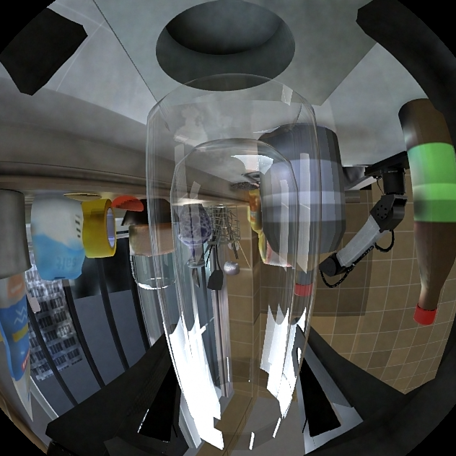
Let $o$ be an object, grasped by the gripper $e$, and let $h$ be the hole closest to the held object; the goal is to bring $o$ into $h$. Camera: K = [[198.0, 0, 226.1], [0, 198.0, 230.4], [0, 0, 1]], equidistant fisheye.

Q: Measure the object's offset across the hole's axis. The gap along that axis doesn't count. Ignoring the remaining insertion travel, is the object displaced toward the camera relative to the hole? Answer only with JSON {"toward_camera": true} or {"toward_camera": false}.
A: {"toward_camera": true}

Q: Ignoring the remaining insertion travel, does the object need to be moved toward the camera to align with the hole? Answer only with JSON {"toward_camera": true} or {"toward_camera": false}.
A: {"toward_camera": false}

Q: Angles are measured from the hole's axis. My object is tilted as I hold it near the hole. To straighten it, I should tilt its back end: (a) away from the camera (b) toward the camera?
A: b

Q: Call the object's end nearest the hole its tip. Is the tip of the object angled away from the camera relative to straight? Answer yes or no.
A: no

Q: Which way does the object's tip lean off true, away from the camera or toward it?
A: Toward
